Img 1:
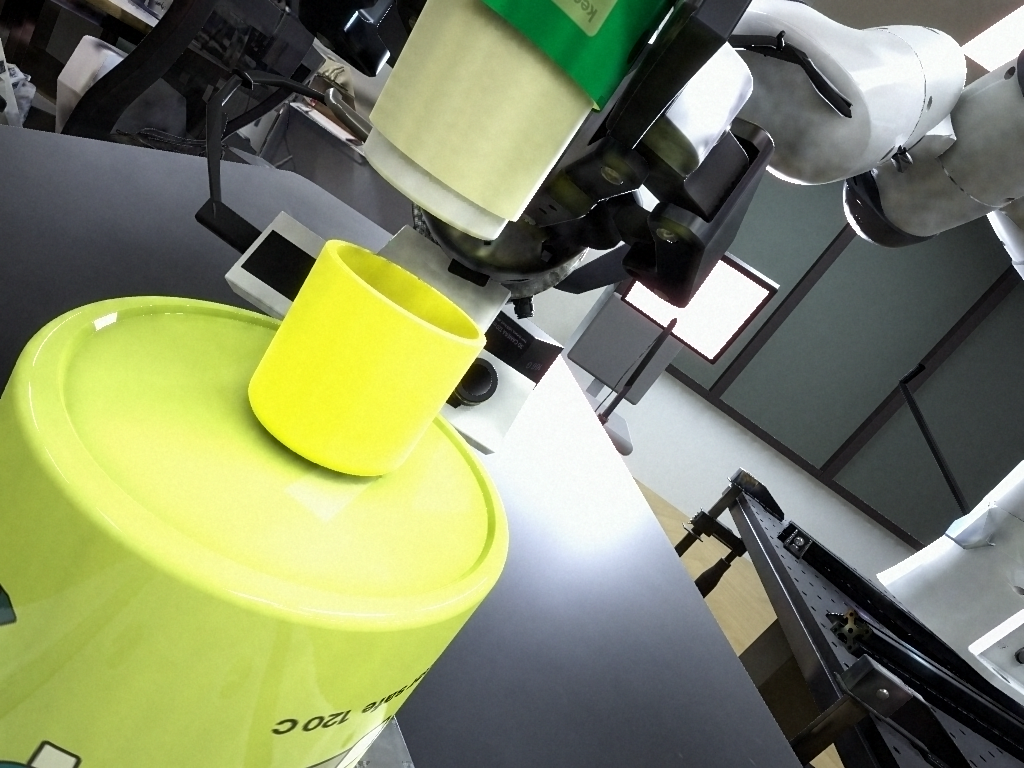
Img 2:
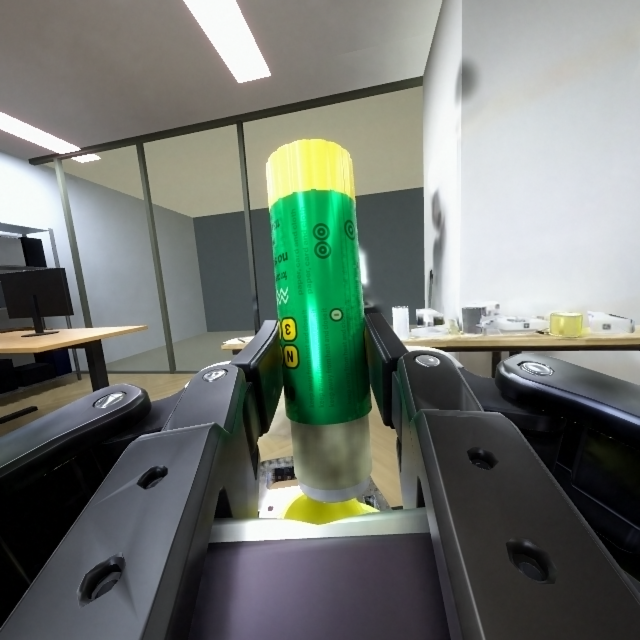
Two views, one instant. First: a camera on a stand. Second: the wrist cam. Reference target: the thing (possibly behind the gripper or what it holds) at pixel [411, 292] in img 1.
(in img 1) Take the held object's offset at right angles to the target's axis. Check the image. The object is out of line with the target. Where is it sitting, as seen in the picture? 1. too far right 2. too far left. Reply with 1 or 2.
2
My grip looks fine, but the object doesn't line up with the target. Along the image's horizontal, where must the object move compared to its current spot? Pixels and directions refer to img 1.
To the right of it.
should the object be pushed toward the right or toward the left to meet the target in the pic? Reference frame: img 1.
toward the right
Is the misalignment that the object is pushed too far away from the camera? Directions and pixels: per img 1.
Yes
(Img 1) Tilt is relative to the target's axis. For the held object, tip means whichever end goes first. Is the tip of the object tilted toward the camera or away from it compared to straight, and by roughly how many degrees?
Away from the camera, 9°
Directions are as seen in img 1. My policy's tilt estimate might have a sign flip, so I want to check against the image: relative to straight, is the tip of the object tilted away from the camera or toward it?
The tip is tilted away from the camera.
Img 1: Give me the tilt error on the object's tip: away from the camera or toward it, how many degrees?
Away from the camera, 9°
